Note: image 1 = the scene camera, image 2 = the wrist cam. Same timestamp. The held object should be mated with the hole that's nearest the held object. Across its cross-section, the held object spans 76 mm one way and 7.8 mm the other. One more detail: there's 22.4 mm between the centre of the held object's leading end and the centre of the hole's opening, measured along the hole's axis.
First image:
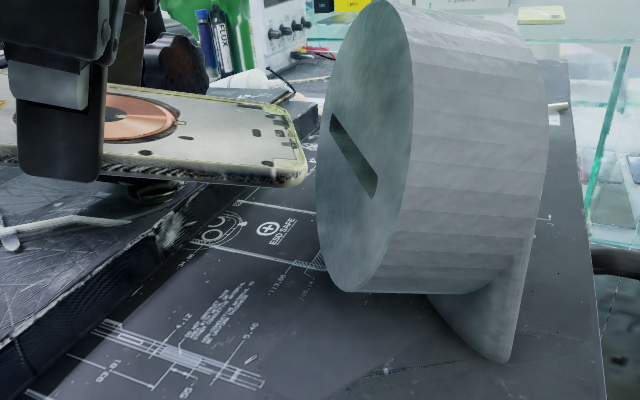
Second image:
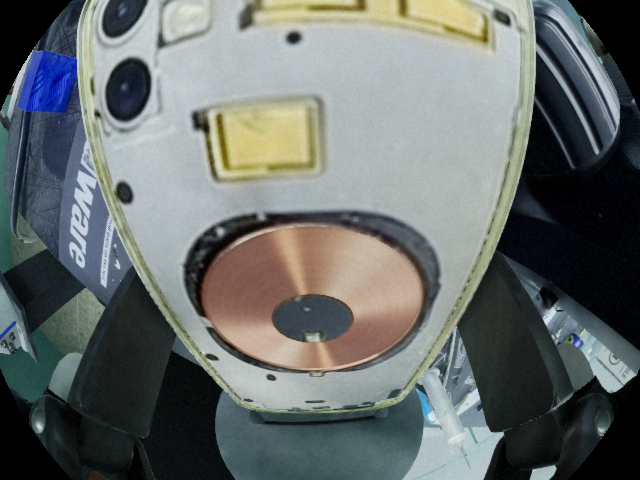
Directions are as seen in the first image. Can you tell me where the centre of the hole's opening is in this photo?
(349, 149)

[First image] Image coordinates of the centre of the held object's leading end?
(297, 141)

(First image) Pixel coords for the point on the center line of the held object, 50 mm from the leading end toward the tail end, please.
(172, 128)

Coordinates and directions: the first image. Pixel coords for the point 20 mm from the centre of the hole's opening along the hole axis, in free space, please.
(303, 144)

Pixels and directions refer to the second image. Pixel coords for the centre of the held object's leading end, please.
(320, 406)

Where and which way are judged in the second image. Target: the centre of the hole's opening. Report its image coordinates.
(318, 416)

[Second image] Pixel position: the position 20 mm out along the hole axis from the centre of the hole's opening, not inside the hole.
(316, 407)

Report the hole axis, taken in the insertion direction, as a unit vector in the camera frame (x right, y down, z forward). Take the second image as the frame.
[0.03, 0.83, 0.56]

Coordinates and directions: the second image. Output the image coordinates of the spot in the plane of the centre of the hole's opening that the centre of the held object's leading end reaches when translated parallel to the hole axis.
(321, 417)

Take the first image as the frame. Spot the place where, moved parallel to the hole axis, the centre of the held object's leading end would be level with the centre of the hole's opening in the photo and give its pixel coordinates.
(348, 147)

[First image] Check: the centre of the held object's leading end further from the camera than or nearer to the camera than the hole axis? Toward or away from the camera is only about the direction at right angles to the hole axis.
Further

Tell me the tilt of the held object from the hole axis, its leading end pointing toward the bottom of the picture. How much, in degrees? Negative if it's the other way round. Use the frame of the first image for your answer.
0

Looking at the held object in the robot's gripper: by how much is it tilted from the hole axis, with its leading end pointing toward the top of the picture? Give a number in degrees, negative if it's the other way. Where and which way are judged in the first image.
0

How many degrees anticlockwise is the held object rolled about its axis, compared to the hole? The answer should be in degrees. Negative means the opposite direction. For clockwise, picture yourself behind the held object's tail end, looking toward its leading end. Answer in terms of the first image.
-2

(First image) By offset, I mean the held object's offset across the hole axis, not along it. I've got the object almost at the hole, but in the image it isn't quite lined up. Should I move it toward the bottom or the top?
bottom
